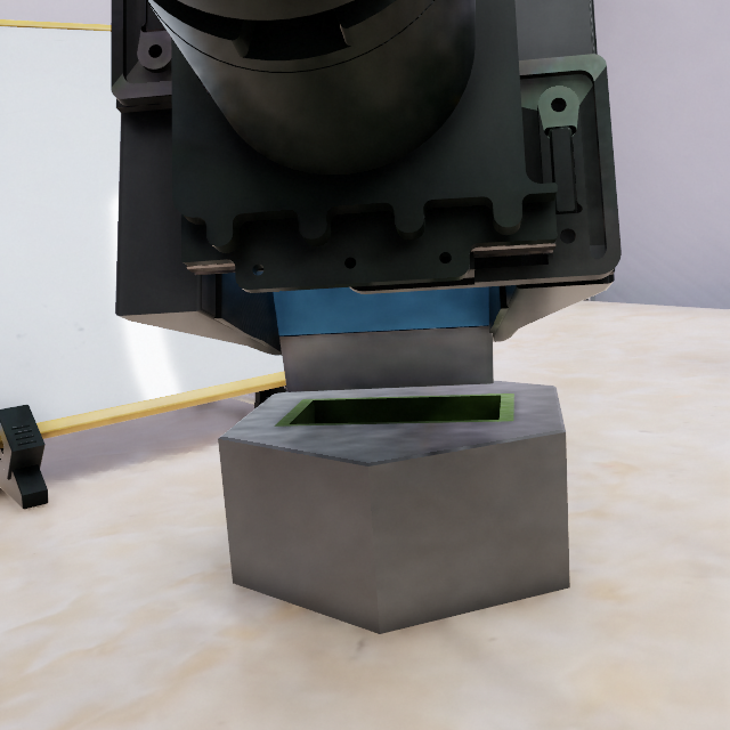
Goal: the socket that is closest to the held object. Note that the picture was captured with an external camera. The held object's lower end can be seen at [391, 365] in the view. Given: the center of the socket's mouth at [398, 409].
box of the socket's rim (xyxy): [288, 395, 501, 424]
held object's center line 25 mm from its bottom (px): [385, 293]
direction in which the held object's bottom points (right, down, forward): [0.09, 0.90, 0.43]
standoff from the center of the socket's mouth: 1.34 cm
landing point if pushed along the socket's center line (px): [394, 406]
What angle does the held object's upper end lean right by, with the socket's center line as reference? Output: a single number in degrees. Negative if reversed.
-1
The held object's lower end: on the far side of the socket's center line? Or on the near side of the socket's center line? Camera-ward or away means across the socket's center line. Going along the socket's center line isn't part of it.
far side
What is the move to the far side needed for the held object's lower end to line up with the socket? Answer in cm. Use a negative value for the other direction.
-0.46
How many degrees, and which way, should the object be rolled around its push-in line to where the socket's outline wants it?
4° clockwise.
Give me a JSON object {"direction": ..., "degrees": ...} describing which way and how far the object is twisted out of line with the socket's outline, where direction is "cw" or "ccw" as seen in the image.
{"direction": "ccw", "degrees": 4}
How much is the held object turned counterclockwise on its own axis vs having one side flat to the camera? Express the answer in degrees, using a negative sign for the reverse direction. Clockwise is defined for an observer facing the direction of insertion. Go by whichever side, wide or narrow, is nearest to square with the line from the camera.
-5
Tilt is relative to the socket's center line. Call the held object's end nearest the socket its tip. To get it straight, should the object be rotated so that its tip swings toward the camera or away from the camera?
Toward the camera
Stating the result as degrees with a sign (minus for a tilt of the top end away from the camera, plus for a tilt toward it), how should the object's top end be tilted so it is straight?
-15°
